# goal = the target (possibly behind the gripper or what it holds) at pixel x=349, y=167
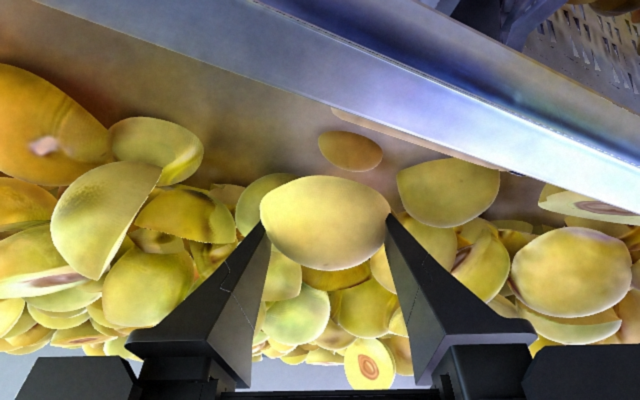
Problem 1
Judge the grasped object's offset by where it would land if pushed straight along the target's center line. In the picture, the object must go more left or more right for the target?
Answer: More right
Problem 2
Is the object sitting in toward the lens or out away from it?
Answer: in
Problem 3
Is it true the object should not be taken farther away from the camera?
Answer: No
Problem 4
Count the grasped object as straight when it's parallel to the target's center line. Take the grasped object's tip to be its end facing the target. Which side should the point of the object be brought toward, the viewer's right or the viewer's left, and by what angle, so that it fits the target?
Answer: The viewer's right, 8°
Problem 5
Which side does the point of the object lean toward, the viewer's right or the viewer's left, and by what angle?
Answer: The viewer's left, 8°
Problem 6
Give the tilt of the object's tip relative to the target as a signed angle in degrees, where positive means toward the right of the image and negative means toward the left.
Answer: -8°
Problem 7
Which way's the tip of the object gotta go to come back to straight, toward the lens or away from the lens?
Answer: Toward
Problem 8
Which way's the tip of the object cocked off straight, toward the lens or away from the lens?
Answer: Away
